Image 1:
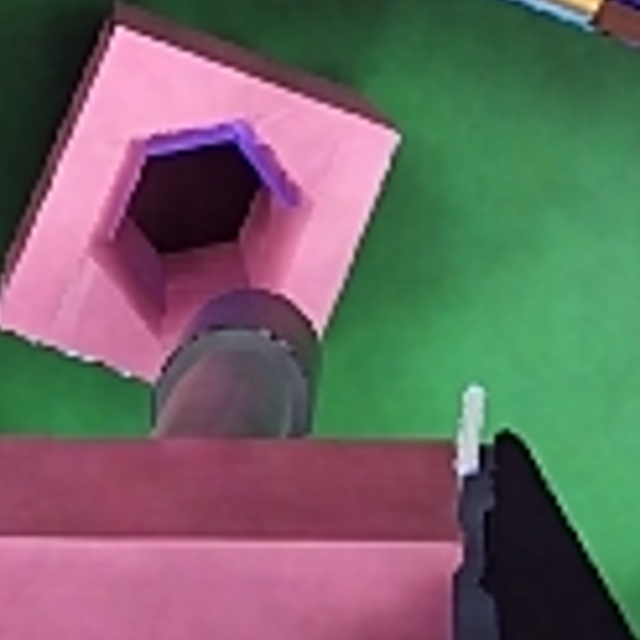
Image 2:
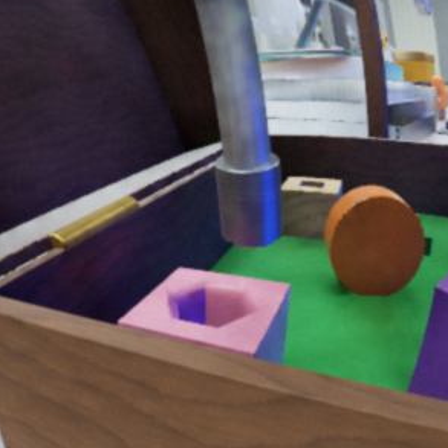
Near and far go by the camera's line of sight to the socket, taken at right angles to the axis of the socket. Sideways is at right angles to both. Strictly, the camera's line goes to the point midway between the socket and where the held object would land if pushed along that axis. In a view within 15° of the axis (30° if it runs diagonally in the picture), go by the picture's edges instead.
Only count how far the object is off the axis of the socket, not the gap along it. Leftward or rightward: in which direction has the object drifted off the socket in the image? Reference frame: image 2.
Rightward
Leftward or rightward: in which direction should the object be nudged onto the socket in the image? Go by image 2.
Leftward
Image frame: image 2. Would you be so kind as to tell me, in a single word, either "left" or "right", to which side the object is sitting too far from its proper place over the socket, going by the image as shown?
right
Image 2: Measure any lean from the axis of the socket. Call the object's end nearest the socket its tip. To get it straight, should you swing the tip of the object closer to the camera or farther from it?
closer
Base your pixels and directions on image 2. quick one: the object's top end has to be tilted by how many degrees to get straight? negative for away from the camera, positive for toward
-9°
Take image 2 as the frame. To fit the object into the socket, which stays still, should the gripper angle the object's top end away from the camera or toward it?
Angle the top end 9 degrees away from the camera.
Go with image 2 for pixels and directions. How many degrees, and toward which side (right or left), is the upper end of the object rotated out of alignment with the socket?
2° to the left
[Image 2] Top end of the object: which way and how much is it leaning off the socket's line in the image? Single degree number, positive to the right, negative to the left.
-2°
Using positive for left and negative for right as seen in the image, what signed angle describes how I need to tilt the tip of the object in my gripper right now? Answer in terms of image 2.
2°
